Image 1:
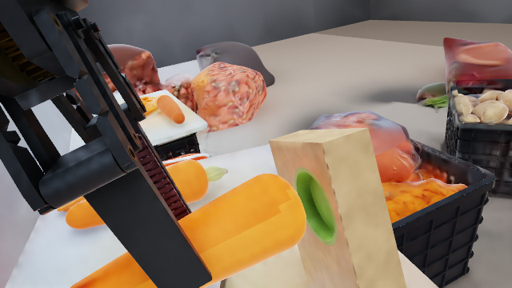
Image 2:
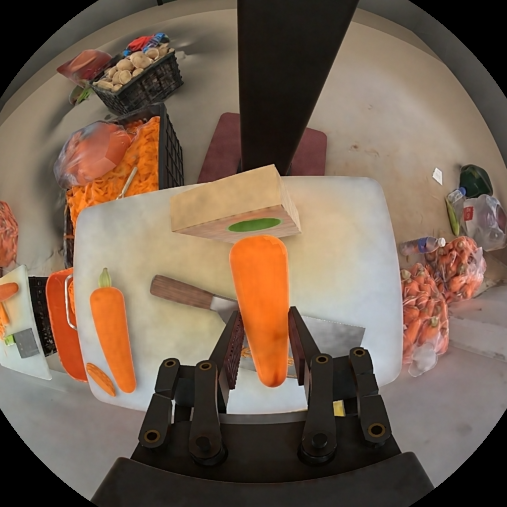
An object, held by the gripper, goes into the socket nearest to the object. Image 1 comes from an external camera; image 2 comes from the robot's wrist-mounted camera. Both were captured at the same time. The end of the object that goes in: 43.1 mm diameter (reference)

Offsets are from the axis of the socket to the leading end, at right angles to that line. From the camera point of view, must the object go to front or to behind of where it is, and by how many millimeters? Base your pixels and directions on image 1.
To behind, 5.0 mm
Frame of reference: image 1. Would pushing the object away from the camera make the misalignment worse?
No
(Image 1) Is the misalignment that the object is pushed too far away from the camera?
No
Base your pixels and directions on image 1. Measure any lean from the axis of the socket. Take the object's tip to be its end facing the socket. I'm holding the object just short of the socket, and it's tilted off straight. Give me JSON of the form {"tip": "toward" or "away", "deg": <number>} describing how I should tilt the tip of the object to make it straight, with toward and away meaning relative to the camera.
{"tip": "away", "deg": 5.7}
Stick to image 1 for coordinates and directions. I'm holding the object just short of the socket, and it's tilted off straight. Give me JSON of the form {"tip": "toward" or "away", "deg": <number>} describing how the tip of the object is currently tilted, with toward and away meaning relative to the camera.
{"tip": "toward", "deg": 5.7}
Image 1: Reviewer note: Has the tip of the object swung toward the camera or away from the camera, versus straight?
The tip has swung 5.7° toward the camera.
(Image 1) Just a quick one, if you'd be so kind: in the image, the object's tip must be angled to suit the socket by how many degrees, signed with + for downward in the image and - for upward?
+6.1°
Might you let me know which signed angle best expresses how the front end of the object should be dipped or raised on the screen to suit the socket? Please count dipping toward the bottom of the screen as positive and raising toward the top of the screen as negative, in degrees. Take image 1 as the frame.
+6.1°
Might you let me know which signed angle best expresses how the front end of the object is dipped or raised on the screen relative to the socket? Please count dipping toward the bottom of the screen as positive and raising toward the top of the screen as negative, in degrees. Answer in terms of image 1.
-6.1°
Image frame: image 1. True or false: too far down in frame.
False
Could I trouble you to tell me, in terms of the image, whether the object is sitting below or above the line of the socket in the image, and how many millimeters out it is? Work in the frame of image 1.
Above, 7.2 mm
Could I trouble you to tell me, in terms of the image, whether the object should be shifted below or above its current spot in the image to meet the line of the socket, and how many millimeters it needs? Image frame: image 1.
Below, 7.2 mm
